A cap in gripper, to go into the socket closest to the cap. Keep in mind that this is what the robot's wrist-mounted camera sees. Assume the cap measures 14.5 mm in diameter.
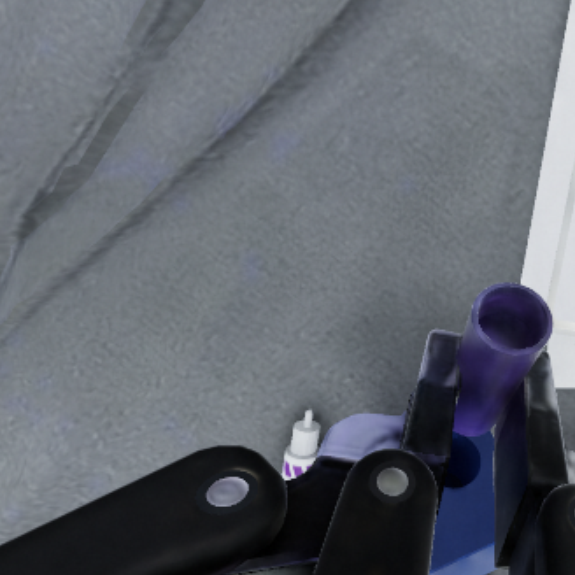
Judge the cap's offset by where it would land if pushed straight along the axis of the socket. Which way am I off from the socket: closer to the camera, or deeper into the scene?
Closer to the camera.
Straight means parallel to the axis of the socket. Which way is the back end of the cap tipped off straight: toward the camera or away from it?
The back end is tipped toward the camera.
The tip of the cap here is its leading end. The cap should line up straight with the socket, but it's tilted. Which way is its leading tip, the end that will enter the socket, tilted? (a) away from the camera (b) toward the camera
a
